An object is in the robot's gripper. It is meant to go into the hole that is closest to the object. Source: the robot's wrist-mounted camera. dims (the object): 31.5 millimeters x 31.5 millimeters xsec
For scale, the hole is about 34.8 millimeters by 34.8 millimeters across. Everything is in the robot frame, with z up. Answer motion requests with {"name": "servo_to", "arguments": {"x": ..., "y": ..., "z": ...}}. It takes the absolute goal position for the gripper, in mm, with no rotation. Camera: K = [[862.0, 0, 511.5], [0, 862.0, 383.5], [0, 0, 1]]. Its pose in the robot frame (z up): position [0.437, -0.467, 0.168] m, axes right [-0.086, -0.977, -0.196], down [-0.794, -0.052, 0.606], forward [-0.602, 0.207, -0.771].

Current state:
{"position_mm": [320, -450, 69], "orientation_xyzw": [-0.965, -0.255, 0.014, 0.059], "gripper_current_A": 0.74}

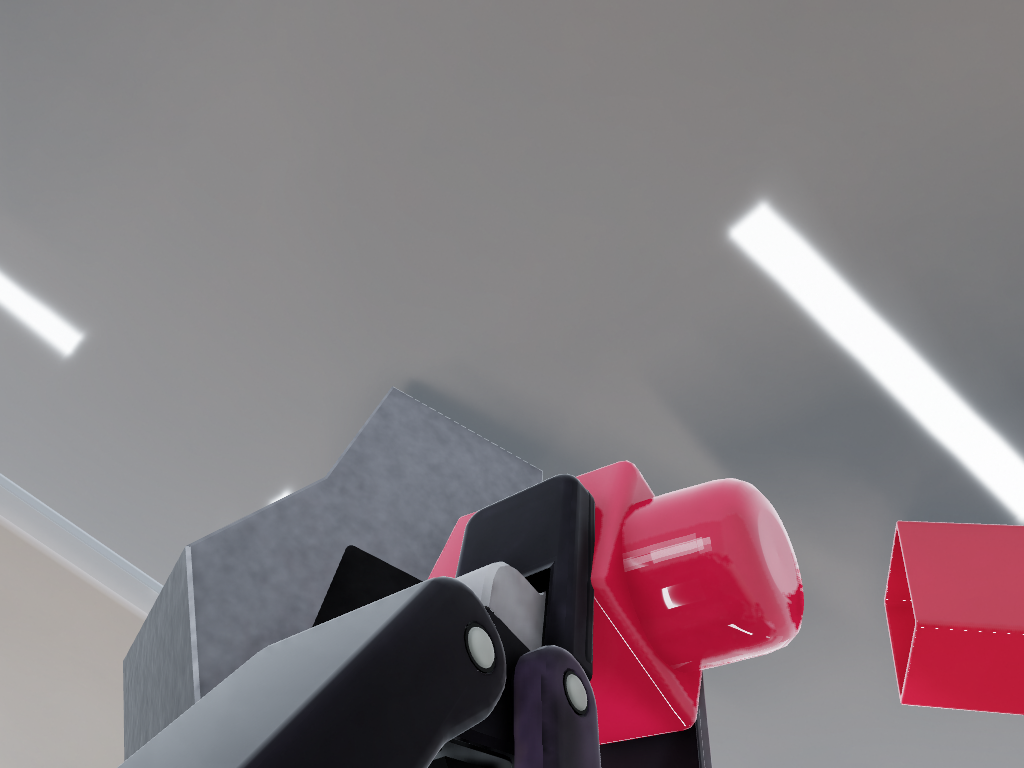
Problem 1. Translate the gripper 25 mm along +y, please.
{"name": "servo_to", "arguments": {"x": 320, "y": -425, "z": 69}}
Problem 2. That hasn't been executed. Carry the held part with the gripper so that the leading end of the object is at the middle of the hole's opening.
{"name": "servo_to", "arguments": {"x": 306, "y": -431, "z": 65}}
